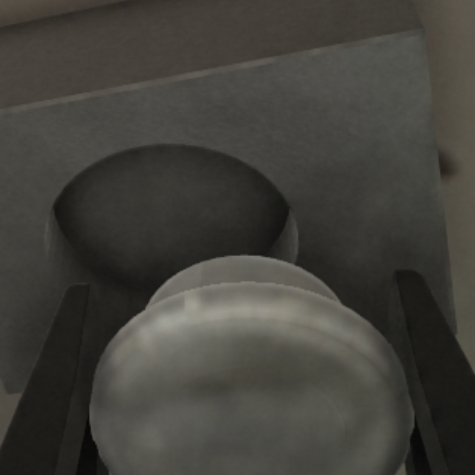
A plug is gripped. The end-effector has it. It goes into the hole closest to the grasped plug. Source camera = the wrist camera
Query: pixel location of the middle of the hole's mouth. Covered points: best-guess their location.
(170, 247)
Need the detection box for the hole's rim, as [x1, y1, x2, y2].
[44, 144, 297, 337]
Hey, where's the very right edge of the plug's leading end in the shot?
(352, 339)
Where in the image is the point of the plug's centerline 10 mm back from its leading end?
(246, 389)
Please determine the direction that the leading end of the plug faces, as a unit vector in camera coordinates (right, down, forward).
[0.10, -0.48, 0.87]
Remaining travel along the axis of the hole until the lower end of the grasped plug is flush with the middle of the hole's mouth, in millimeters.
10 mm
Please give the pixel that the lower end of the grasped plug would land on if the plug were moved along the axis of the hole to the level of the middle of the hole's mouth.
(240, 292)
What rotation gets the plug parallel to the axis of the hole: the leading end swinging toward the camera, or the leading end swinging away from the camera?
Toward
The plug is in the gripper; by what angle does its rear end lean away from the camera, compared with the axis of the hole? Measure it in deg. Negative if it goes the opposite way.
-4
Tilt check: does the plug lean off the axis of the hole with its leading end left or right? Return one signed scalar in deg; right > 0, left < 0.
1
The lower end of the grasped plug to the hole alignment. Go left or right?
Left
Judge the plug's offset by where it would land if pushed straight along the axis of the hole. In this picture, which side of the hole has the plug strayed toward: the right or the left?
It has strayed toward the right.
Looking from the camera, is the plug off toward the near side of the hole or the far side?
Far side
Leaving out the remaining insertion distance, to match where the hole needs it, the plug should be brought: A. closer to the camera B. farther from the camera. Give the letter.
A
